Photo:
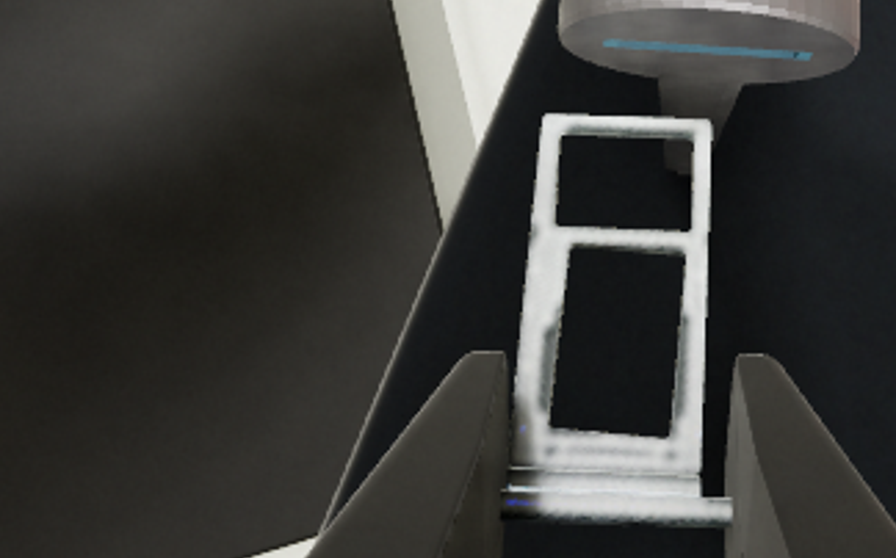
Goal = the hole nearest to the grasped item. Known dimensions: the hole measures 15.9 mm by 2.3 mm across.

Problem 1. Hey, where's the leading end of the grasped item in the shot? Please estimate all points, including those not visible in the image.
(627, 117)
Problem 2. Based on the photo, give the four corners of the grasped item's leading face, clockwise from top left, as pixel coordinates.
(542, 110), (711, 118), (710, 123), (543, 115)
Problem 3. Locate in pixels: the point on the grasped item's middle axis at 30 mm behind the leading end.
(607, 486)
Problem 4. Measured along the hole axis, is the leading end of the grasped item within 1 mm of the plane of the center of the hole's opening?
No
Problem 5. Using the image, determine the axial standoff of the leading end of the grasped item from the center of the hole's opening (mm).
6.3 mm
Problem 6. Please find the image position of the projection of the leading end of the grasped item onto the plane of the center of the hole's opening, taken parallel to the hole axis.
(632, 47)
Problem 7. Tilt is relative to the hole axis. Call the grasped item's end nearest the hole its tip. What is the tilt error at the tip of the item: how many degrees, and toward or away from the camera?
8° away from the camera
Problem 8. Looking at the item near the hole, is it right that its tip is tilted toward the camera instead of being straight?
No
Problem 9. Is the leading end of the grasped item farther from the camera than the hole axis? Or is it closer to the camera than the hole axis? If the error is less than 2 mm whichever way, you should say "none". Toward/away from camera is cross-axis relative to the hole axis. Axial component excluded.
none
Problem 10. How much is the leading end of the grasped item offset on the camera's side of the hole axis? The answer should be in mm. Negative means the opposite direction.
-1.0
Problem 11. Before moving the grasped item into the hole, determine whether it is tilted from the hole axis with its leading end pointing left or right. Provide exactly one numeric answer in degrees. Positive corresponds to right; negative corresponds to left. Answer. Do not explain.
-1
